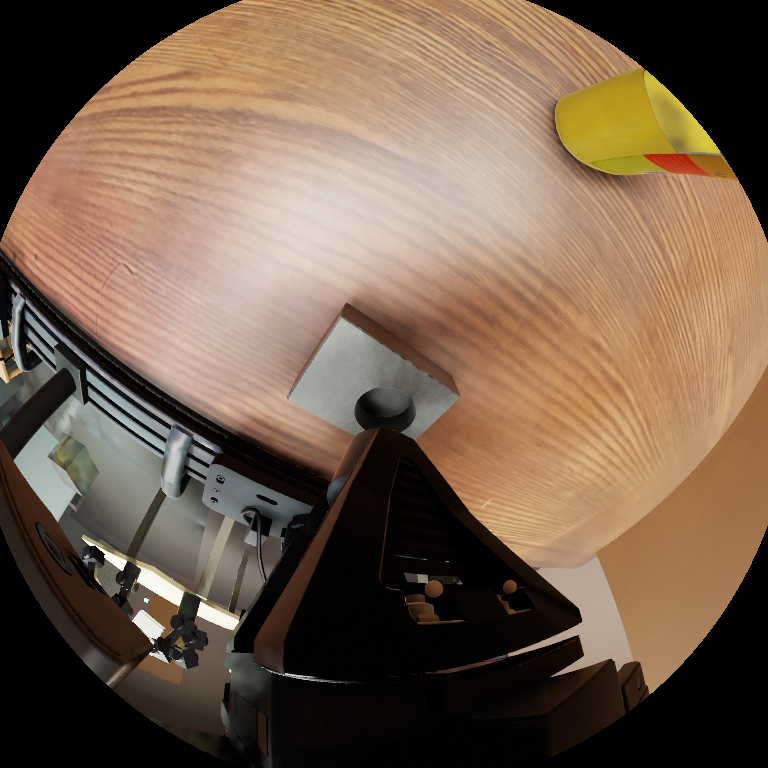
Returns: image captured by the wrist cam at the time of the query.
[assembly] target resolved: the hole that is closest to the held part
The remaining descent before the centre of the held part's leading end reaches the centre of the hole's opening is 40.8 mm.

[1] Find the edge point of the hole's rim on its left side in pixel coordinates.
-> (354, 413)
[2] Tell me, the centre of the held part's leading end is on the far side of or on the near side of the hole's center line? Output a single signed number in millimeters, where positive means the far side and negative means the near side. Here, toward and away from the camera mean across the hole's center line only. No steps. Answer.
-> -7
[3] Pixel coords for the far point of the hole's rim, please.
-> (385, 435)
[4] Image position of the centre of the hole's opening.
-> (385, 412)
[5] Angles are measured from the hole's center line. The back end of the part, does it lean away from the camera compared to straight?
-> No
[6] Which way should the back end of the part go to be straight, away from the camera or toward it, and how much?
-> Away from the camera, 8 degrees.
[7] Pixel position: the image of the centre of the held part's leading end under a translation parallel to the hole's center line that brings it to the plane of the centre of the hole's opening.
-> (384, 402)
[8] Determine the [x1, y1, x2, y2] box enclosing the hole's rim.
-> [354, 386, 415, 435]
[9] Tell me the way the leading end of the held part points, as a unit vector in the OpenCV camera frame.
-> [0.20, -0.41, 0.89]
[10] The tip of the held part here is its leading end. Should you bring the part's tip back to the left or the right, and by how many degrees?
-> The left, 12°
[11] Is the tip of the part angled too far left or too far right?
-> Too far right
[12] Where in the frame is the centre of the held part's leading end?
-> (385, 461)
